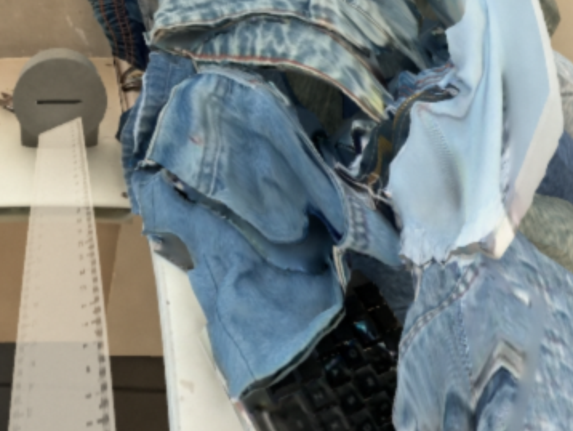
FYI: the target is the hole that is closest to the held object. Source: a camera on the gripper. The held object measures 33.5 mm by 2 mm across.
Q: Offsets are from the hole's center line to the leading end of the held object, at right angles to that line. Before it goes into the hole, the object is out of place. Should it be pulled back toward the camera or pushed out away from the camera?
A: Pulled back
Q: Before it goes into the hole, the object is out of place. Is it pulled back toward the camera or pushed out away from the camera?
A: Pushed out
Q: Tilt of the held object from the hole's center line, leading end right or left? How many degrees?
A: 0°
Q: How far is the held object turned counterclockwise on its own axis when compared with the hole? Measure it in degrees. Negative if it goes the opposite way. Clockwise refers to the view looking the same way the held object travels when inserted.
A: 25
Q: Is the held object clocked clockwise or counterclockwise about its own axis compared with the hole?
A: counterclockwise
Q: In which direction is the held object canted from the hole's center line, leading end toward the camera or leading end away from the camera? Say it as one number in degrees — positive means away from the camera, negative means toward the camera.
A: 1
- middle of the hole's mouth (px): (59, 101)
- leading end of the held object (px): (60, 126)
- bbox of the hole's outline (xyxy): [36, 100, 83, 104]
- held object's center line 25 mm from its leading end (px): (60, 137)
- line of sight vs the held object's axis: 18°
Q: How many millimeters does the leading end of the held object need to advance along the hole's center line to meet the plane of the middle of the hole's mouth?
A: Unclear from this far: probably 0 to 18 mm. A closer look would help.
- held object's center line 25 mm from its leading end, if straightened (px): (60, 137)
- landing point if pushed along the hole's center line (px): (60, 124)
